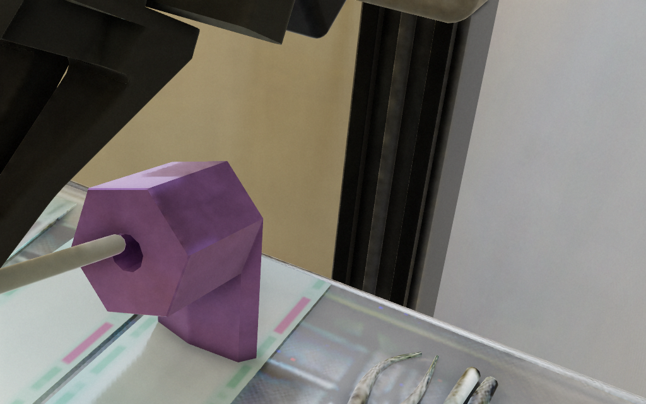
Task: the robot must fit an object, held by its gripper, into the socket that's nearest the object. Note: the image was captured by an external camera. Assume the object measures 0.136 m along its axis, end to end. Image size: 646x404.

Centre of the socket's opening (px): (126, 252)
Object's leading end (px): (119, 243)
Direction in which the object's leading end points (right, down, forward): [0.45, -0.17, 0.88]
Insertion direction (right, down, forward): [0.43, -0.23, 0.87]
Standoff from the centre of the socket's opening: 4.8 mm
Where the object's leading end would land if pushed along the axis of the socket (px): (130, 238)
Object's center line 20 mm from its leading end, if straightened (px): (65, 265)

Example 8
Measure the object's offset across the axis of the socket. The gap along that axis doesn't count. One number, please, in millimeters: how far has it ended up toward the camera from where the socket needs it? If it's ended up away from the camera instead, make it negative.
+3.5 mm

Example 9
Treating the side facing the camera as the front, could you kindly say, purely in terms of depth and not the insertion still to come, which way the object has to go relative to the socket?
Toward the back
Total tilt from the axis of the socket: 4°
